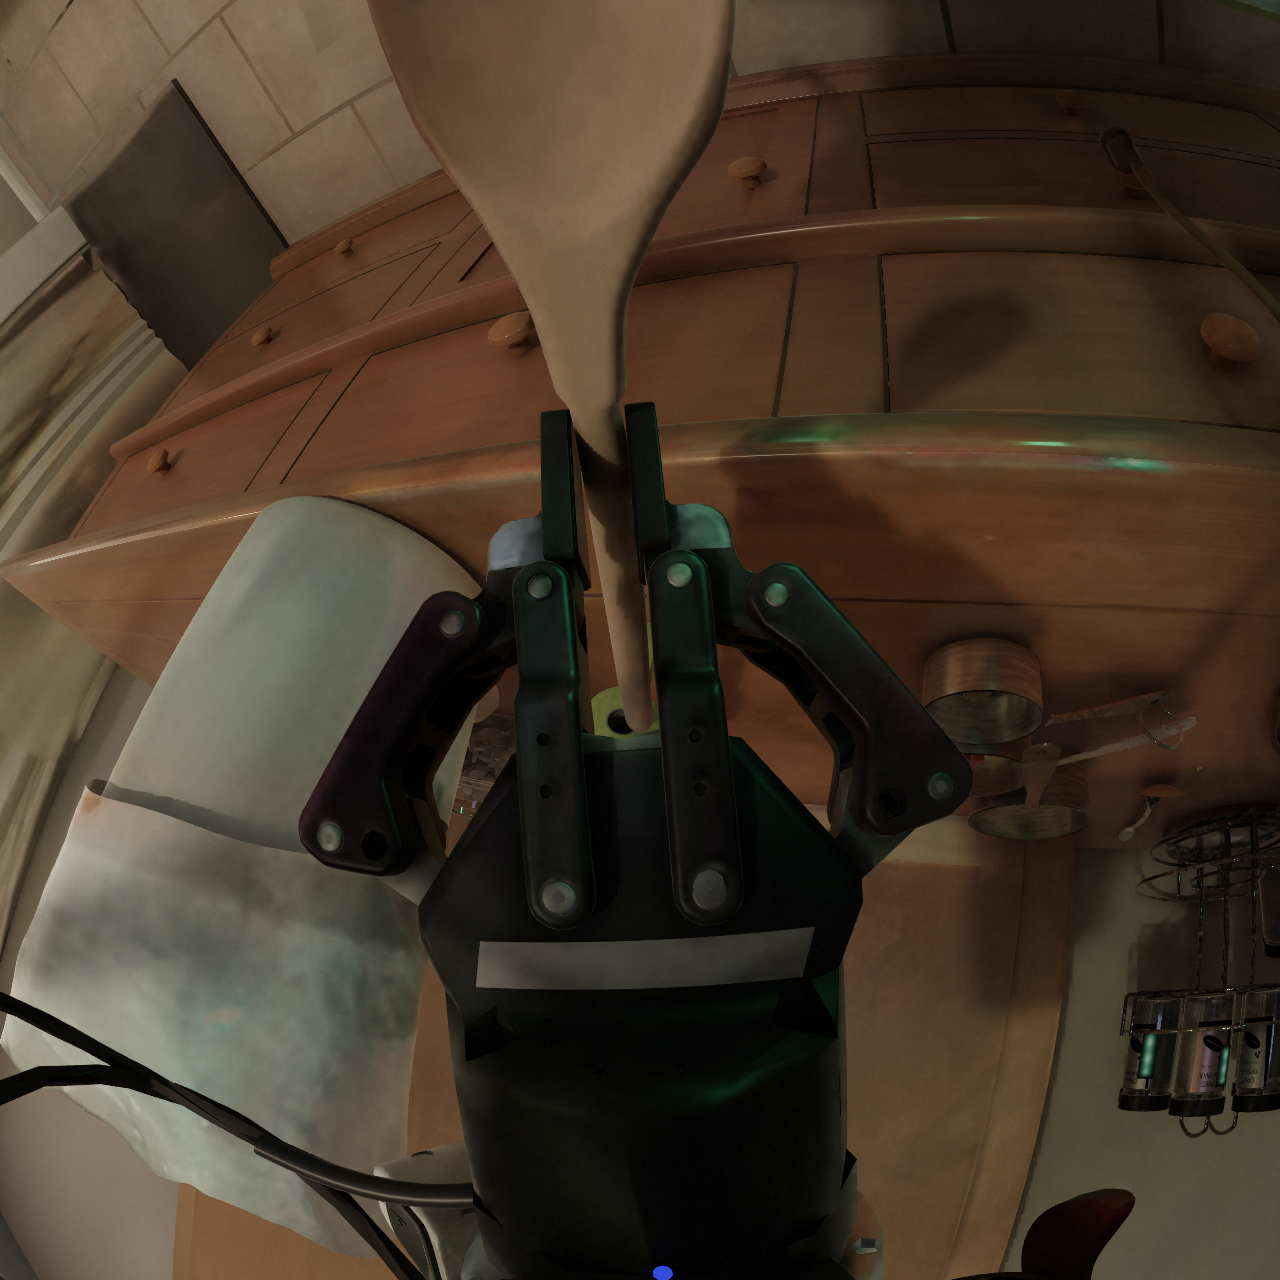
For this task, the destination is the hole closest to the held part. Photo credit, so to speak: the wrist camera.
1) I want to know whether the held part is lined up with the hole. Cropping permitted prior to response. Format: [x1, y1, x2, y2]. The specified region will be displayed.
[590, 670, 690, 770]
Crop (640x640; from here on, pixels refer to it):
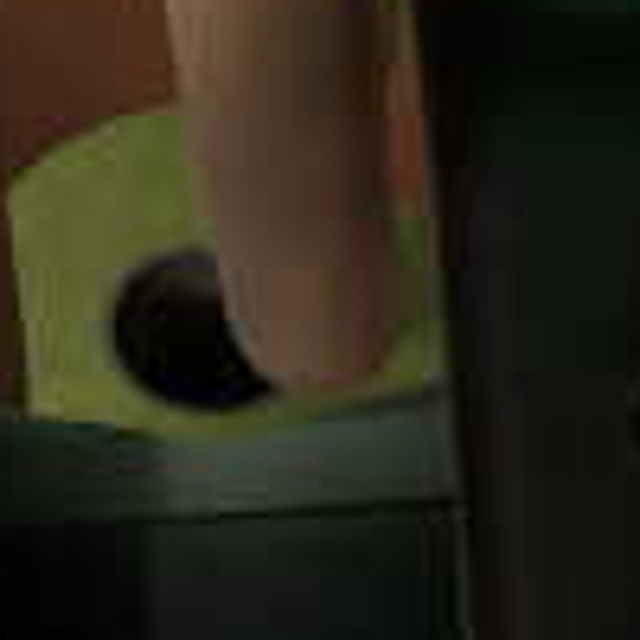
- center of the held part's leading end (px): (319,332)
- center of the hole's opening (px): (204,331)
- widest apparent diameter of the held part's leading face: 153 px
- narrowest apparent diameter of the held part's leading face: 140 px
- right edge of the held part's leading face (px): (396,330)
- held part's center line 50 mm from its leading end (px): (269,42)
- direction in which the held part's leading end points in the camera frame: [0.06, 0.46, 0.88]
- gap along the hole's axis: 10.4 mm
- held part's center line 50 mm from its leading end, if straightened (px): (330,36)
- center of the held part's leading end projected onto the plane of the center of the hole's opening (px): (317,382)
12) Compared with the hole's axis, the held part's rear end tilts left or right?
left
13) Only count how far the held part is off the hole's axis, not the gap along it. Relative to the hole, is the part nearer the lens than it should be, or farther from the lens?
Nearer
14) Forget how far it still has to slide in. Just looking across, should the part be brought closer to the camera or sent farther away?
farther away
